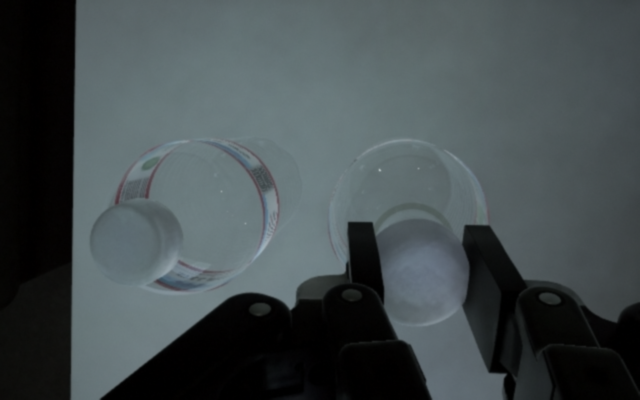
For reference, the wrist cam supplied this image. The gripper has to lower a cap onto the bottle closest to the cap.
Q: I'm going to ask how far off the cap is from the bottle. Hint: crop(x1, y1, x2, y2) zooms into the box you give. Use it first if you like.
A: crop(320, 180, 490, 350)
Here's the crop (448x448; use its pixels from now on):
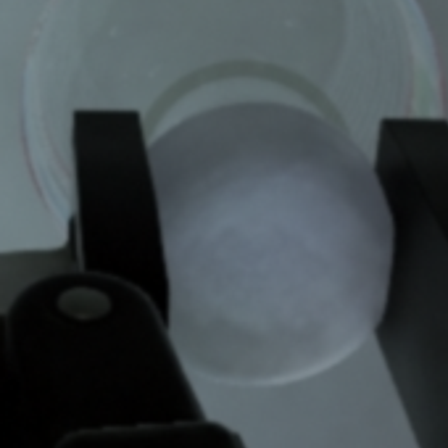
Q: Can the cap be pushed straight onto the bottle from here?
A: No. Tilt the cap's back end 5° left and 16° up in the image, pivoting on its leading end. Then guide it straight on.
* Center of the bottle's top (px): (246, 189)
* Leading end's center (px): (248, 220)
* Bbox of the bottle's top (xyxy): [149, 94, 343, 284]
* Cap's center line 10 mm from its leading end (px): (261, 269)
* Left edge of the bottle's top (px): (149, 187)
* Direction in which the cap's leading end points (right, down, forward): [0.01, -0.39, 0.92]
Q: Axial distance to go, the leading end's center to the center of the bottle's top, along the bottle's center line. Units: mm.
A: Unclear from nearly end-on: roughly 1 to 21 mm. A side view would settle it.
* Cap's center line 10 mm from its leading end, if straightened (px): (252, 243)
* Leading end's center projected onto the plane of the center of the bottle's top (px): (242, 187)
